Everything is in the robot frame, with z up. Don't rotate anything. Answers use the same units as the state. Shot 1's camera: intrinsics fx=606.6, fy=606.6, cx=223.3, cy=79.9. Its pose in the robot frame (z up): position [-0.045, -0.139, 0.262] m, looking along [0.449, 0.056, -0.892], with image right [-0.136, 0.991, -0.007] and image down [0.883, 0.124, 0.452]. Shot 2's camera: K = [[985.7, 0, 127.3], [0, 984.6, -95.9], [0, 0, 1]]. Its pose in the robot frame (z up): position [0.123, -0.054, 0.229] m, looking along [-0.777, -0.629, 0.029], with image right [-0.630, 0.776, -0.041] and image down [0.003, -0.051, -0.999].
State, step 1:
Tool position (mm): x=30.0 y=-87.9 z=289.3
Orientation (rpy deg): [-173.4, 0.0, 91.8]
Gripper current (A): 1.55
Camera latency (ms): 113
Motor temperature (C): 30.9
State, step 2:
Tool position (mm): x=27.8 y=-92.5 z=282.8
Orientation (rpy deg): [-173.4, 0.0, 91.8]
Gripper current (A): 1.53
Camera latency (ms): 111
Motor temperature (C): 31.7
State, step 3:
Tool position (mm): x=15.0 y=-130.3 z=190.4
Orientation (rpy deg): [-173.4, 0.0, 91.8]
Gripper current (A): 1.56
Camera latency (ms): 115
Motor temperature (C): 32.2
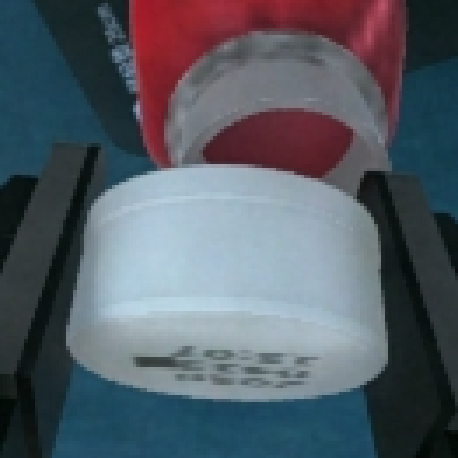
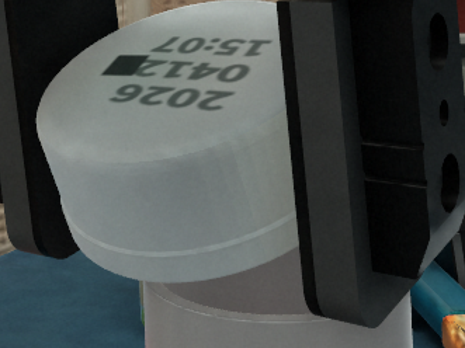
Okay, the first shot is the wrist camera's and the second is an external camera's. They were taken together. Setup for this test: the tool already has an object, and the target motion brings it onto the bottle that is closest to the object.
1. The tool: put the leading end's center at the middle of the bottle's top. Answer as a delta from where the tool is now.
x=-0.8 y=8.4 z=-10.9
